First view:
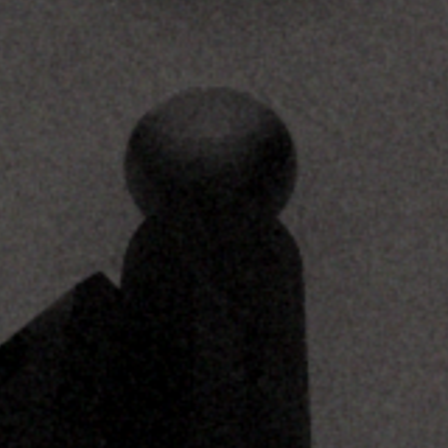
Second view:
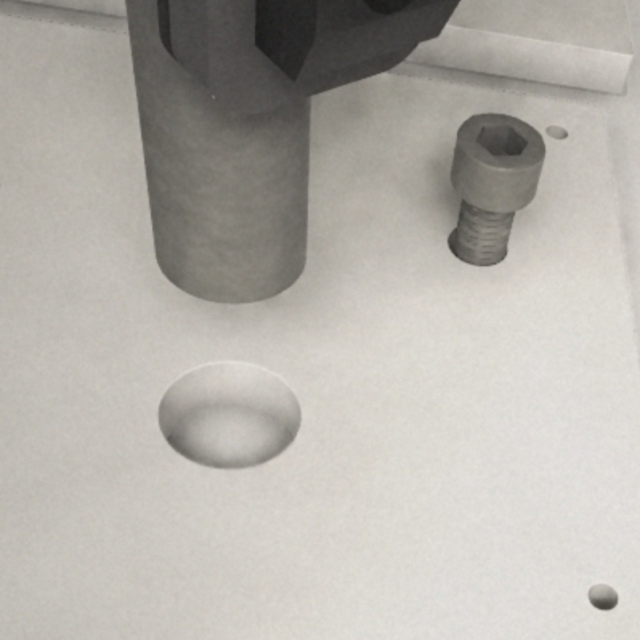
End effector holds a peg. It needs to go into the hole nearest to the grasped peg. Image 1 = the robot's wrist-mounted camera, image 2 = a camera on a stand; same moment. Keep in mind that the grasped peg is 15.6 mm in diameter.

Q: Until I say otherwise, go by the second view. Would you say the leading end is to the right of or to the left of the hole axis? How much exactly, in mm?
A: Right, 0.6 mm
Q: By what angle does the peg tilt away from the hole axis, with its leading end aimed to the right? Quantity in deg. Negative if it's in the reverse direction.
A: +1
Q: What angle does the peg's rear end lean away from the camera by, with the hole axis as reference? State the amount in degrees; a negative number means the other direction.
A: -1
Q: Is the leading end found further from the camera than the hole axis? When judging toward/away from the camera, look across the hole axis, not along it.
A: Yes
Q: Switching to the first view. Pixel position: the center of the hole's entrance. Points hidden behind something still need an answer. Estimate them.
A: (210, 166)
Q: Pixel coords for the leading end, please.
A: (212, 272)
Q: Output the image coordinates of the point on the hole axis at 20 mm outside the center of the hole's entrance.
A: (209, 259)
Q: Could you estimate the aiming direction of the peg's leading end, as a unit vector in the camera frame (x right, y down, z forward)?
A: [0.05, -0.35, 0.93]
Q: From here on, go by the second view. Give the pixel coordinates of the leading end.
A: (232, 254)
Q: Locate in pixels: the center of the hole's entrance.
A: (230, 413)
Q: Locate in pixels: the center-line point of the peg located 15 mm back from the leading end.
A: (227, 143)
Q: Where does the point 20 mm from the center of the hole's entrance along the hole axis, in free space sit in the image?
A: (228, 300)
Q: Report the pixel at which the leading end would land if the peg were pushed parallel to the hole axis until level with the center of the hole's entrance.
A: (235, 403)
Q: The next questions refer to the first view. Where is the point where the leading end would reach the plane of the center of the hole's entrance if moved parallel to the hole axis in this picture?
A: (214, 151)
